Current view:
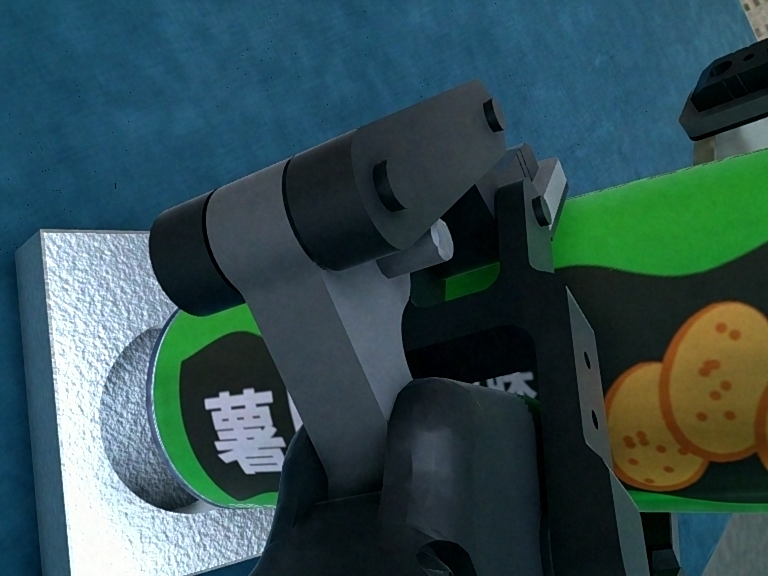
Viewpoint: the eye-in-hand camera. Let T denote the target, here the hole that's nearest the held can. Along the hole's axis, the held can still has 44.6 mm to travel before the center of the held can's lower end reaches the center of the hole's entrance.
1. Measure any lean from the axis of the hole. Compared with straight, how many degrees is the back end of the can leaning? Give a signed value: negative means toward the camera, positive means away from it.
+13°
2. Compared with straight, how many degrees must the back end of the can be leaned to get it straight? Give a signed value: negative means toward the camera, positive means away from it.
-13°
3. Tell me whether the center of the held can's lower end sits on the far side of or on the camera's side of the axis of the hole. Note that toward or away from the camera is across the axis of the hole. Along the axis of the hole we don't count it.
Camera's side
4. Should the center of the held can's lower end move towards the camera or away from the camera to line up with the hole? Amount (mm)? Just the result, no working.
6 mm away
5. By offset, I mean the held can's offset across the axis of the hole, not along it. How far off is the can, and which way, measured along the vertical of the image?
4 mm toward the top
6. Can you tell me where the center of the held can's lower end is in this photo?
(240, 394)
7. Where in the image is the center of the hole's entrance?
(197, 412)
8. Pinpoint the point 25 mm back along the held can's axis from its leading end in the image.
(299, 386)
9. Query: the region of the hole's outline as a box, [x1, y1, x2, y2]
[99, 317, 281, 514]
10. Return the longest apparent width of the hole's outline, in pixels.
197
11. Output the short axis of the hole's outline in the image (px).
181
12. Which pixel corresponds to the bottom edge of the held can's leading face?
(253, 506)
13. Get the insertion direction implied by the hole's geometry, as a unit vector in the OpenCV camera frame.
[-0.62, 0.19, 0.76]
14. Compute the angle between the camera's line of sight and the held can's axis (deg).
42
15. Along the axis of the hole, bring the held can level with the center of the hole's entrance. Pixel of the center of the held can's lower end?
(179, 405)
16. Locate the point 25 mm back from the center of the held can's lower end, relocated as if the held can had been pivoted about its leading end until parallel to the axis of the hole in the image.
(283, 386)
